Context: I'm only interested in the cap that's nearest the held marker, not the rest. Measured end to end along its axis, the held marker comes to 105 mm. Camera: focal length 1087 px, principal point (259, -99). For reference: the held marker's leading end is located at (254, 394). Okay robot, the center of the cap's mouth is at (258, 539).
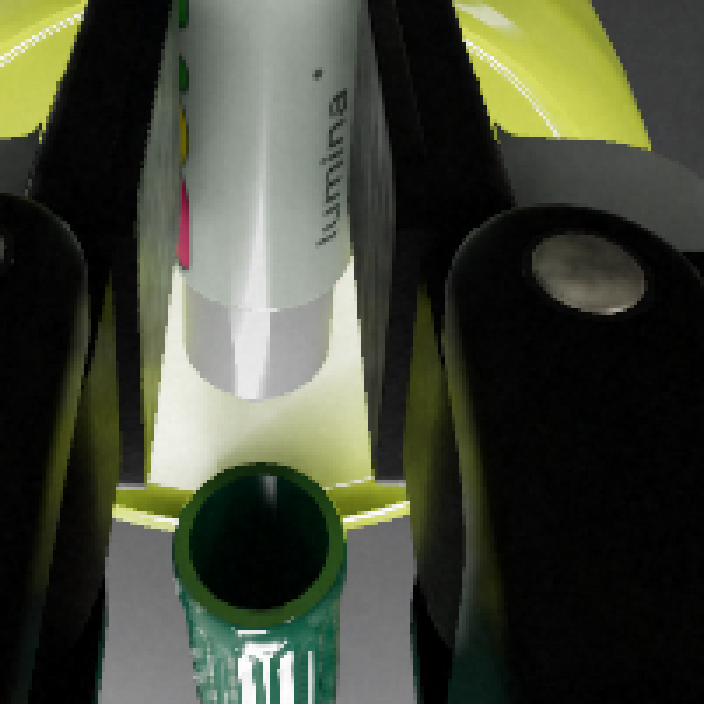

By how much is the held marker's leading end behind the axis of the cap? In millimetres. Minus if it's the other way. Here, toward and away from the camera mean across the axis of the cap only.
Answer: -1.7
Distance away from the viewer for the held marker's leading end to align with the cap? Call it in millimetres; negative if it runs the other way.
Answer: 1.7
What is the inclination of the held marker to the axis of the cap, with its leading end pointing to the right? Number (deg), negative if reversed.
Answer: -3.5
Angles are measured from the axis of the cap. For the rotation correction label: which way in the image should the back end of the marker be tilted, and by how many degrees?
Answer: Left, 3.5°
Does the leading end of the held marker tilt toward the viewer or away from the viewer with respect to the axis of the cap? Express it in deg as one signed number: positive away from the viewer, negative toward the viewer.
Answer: -0.1
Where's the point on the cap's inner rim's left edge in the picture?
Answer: (188, 544)
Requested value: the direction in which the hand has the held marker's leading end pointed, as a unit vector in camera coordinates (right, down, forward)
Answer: [-0.02, 0.90, 0.43]
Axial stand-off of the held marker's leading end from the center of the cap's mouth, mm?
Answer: 23.9 mm
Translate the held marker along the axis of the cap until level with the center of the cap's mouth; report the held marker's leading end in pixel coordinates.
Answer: (264, 554)
